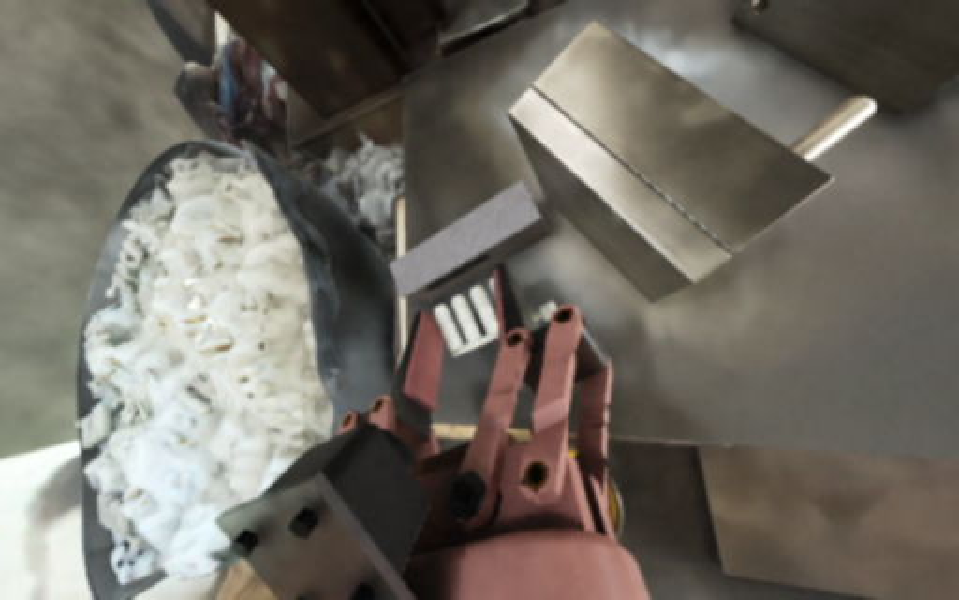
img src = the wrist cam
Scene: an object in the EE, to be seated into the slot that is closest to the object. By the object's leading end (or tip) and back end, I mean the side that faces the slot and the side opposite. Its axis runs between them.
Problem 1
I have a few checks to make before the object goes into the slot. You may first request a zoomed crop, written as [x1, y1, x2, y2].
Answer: [360, 170, 560, 370]
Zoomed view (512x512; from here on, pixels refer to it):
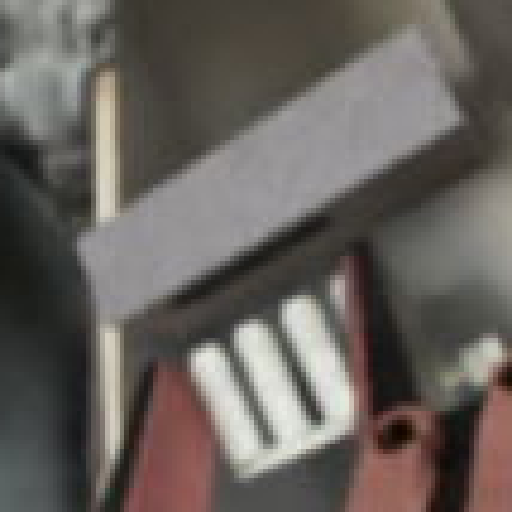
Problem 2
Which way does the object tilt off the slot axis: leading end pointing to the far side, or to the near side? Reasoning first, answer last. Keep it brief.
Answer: If it were straight, the object would be seen about 75° from end-on
It's seen about 79° from end-on
Its back end leans 79 - 75 = 4° to the far side, so its leading end points to the near side
Final answer: near side
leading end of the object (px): [271, 314]
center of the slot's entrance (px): [249, 263]
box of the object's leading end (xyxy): [183, 267, 363, 356]
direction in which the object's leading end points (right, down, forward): [-0.40, -0.91, 0.15]
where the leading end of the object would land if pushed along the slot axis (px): [239, 237]
